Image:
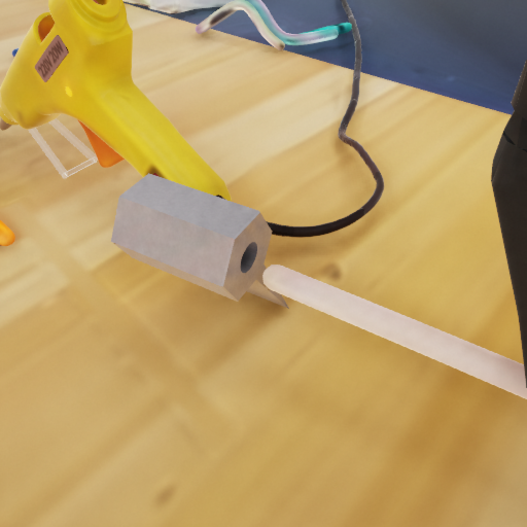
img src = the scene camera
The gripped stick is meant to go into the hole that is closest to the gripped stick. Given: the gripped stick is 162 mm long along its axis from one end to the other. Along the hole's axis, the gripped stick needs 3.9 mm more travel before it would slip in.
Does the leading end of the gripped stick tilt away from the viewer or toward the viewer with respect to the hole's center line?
toward
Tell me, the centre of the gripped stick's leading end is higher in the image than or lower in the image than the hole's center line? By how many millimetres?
3 mm lower
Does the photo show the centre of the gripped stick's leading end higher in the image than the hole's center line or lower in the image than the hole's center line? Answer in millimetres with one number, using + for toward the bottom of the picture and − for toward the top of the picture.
3
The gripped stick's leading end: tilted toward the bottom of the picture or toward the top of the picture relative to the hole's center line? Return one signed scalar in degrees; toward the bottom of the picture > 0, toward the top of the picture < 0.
-1.9
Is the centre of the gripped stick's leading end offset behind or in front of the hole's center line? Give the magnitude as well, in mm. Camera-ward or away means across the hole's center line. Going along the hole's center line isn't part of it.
6 mm behind
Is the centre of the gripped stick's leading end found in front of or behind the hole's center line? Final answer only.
behind
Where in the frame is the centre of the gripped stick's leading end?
(265, 272)
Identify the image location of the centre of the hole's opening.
(249, 257)
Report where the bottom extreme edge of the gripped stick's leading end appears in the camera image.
(260, 283)
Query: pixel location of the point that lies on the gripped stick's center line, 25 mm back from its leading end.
(342, 305)
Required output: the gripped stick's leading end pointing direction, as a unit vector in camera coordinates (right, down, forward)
[-0.86, -0.36, 0.35]
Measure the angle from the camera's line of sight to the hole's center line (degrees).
66.4
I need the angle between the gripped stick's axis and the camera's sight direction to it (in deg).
70.2
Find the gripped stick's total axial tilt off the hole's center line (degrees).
2.6
